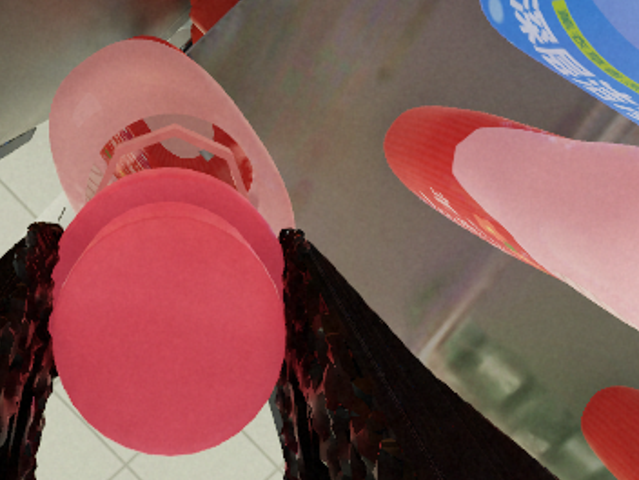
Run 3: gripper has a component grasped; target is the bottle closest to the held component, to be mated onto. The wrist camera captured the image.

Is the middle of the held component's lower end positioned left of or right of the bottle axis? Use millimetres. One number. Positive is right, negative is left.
-1
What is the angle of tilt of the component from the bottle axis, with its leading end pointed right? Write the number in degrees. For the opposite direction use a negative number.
0
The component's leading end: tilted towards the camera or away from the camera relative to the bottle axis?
Away
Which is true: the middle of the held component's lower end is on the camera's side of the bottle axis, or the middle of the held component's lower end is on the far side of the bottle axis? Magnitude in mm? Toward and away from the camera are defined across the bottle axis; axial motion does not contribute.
Far side, 7 mm
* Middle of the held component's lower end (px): (168, 282)
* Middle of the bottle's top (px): (171, 210)
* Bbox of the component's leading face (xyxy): [55, 167, 282, 400]
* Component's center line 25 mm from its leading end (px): (168, 331)
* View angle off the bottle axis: 14°
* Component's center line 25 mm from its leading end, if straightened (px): (168, 357)
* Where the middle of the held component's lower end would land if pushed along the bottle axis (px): (168, 250)
